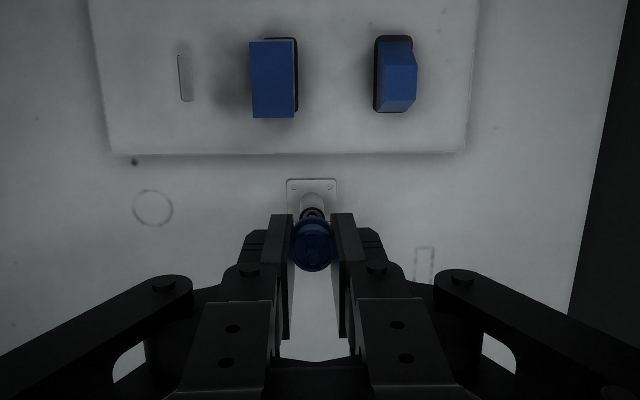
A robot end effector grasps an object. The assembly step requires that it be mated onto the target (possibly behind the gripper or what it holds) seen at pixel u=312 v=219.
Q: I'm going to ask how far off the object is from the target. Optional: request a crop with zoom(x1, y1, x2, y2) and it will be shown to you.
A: zoom(250, 180, 360, 290)
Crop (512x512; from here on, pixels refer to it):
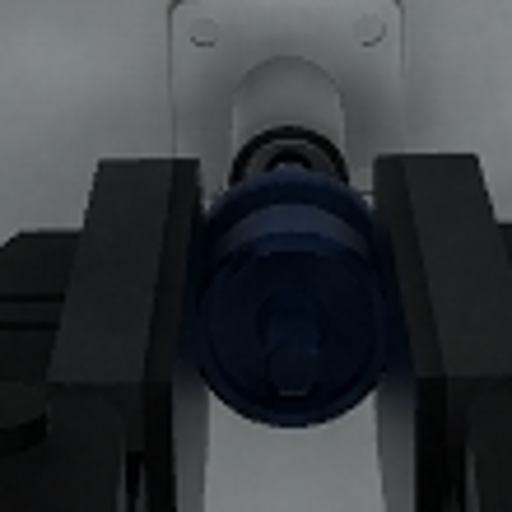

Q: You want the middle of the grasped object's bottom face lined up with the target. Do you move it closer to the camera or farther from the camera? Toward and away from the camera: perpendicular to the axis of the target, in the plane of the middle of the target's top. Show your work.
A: Leading end at (290, 265), target at (289, 184)
Gap along the axis ≈ 1.9 mm
Pushed straight on, it lands at (289, 254)
Its miss has a component of 69.7 px farther from the camera
Scale that way ≈ 13.03 px/mm
Offset = 69.7 / 13.03 = 5.3 mm
Answer: Closer

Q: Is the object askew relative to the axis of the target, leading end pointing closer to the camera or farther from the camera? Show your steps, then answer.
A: If it were straight, the object would be seen about 24° from end-on
It's seen about 16° from end-on
Its back end leans 24 - 16 = 8° closer to the camera, so its leading end points farther from the camera
Answer: Farther

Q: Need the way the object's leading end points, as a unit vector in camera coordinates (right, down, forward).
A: [-0.02, -0.21, 0.98]

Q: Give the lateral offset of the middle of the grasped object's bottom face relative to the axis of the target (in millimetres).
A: 5.3 mm
